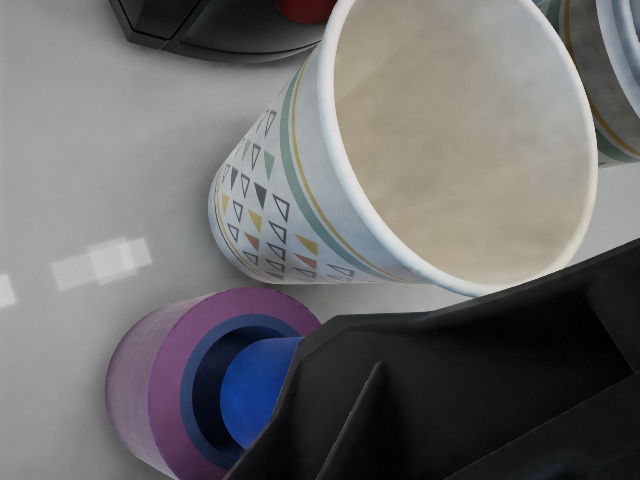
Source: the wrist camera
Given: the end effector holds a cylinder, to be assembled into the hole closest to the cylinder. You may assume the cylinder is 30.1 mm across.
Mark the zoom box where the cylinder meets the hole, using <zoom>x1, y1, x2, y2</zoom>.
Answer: <zoom>140, 200, 420, 480</zoom>
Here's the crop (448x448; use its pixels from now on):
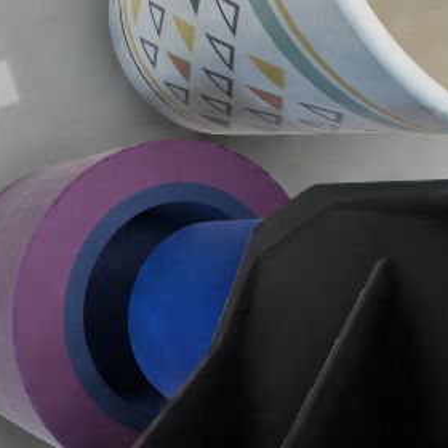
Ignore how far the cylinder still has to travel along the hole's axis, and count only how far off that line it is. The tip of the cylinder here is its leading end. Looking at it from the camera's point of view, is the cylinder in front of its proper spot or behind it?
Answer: behind
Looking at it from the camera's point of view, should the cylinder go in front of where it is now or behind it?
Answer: front
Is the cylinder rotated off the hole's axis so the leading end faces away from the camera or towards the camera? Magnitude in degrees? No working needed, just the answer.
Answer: towards, 4°
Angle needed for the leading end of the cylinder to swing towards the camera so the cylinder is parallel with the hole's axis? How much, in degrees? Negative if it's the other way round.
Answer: -4
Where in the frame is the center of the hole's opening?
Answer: [183, 306]
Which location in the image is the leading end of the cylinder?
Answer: [208, 312]
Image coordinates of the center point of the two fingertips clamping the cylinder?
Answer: [361, 272]
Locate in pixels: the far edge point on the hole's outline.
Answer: [273, 317]
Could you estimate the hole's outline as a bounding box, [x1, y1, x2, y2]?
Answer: [84, 201, 272, 416]
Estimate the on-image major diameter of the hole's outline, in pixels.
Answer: 216 px
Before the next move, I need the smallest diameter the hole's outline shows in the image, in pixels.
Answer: 188 px
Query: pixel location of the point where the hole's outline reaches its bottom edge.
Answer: [167, 416]
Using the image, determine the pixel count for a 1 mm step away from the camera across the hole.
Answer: 5.3
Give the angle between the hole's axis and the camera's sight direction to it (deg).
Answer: 24°
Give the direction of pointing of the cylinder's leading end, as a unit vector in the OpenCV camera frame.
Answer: [-0.56, 0.15, 0.81]
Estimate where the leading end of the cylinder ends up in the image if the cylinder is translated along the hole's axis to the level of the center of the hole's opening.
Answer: [190, 310]
